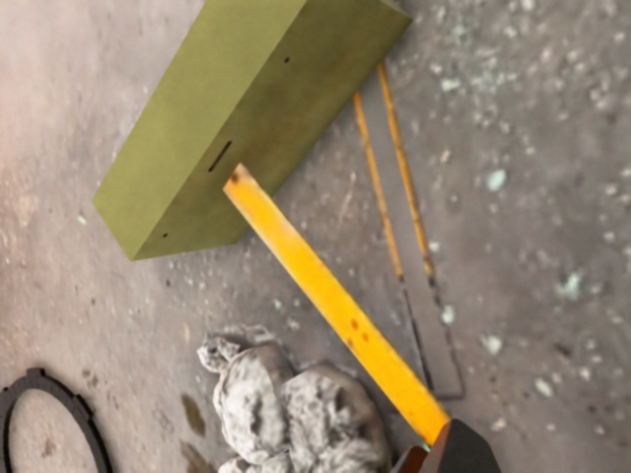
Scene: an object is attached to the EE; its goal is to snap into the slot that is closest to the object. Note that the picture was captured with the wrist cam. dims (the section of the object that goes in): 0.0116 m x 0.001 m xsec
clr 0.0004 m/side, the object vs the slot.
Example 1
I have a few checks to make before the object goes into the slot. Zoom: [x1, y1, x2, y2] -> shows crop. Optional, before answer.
[160, 110, 340, 290]
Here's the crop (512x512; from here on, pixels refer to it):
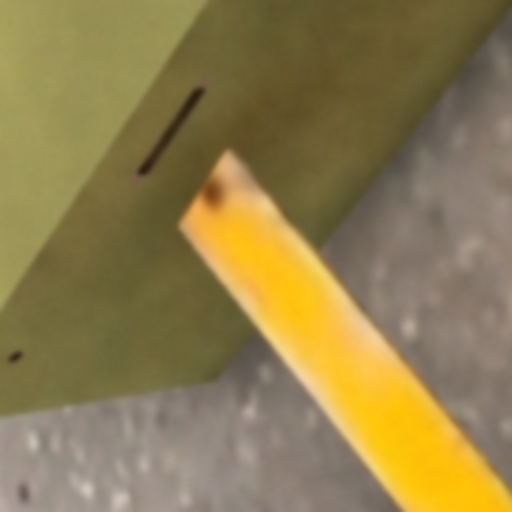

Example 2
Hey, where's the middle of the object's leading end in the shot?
(204, 186)

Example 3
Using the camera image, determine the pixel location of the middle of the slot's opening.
(170, 132)

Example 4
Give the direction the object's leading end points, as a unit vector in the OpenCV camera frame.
[-0.62, -0.73, 0.28]

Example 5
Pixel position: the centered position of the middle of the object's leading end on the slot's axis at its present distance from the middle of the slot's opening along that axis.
(196, 165)

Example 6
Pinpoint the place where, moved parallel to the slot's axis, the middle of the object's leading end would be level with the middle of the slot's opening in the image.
(179, 154)

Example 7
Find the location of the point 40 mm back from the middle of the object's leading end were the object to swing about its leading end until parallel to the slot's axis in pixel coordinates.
(428, 479)

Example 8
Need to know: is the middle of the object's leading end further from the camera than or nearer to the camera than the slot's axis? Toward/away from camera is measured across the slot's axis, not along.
Further

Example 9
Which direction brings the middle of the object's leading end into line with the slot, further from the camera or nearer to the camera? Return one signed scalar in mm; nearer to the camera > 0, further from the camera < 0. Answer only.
5

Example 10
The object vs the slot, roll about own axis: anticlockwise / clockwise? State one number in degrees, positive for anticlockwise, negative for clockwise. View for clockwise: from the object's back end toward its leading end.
3
